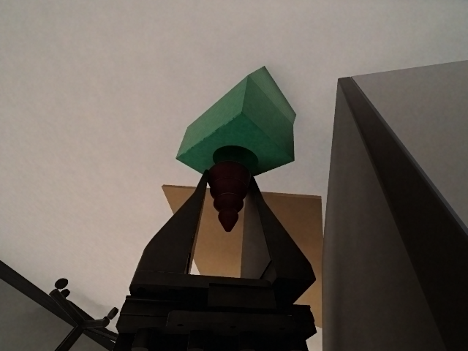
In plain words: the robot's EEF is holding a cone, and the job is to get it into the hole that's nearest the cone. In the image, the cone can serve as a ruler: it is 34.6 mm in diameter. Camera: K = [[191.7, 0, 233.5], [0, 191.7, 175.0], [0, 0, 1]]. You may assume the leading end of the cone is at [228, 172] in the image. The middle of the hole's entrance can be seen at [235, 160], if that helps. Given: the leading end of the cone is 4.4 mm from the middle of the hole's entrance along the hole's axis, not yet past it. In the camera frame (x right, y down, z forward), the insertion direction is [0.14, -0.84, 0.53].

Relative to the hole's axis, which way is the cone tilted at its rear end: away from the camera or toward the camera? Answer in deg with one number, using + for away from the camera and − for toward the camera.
-13
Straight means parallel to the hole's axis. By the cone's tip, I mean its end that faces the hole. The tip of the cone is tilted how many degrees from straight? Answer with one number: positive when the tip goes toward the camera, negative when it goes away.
-13°
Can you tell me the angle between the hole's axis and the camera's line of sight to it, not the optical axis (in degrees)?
54°
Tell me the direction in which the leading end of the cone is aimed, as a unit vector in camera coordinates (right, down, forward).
[-0.01, -0.72, 0.70]
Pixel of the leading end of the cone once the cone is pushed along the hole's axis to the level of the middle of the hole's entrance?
[229, 168]
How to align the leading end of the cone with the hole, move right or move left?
right
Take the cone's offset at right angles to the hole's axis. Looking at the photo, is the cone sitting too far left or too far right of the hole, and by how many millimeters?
Too far left, 3.4 mm
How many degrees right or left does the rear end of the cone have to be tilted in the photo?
7° left.
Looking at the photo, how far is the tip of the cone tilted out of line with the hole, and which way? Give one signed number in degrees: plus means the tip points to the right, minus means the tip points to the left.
-7°
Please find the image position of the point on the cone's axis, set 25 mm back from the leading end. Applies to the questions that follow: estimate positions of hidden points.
[228, 197]
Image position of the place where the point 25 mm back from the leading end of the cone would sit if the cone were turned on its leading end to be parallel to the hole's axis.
[223, 200]
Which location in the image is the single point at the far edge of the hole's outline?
[233, 173]
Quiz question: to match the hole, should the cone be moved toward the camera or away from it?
Toward it
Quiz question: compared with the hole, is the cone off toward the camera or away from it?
Away from it
